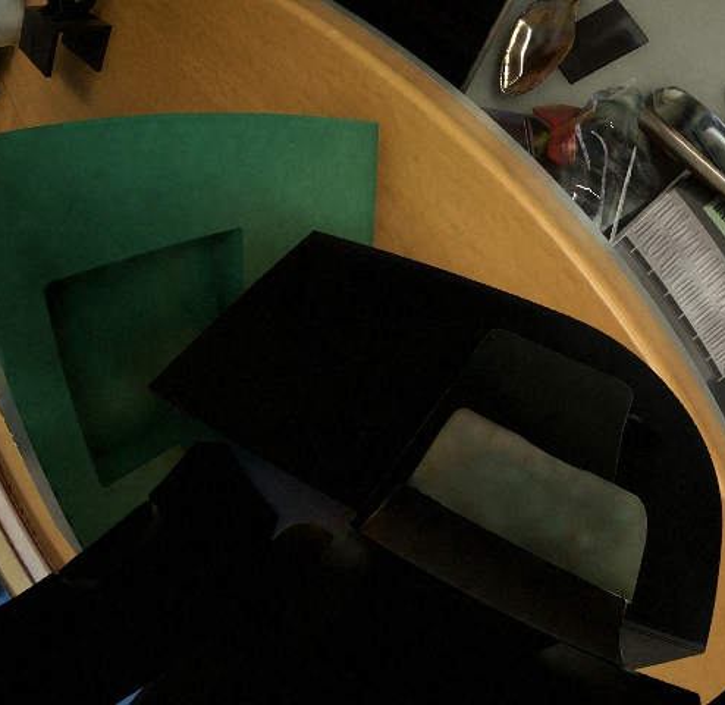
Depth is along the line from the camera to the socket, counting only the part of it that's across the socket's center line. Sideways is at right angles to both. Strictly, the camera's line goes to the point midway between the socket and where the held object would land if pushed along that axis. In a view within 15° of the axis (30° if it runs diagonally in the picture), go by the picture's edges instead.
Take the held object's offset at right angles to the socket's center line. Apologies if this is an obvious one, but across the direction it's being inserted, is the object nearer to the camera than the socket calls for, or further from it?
further

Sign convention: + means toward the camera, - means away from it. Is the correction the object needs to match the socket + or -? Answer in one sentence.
The correction is +.

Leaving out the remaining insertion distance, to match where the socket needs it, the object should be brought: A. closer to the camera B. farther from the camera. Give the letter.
A

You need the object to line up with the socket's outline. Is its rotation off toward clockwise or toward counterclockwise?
It's off toward counterclockwise.

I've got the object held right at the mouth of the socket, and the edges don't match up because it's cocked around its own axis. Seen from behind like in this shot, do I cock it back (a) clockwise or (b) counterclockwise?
a

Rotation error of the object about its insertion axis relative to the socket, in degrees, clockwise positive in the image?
-18

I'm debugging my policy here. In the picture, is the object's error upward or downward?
Upward

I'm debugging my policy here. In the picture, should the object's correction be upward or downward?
Downward

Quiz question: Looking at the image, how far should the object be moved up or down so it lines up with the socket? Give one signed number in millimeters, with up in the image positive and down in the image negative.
-4.3 mm

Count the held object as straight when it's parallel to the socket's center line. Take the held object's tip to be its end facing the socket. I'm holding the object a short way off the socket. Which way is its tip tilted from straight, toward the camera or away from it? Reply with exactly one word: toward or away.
toward

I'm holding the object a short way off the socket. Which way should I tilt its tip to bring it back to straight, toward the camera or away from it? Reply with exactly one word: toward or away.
away

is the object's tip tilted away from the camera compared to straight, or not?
no

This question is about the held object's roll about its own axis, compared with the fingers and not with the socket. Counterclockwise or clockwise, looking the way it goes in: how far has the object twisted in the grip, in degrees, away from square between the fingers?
counterclockwise, 7 degrees

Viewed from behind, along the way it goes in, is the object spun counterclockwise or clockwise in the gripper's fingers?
counterclockwise
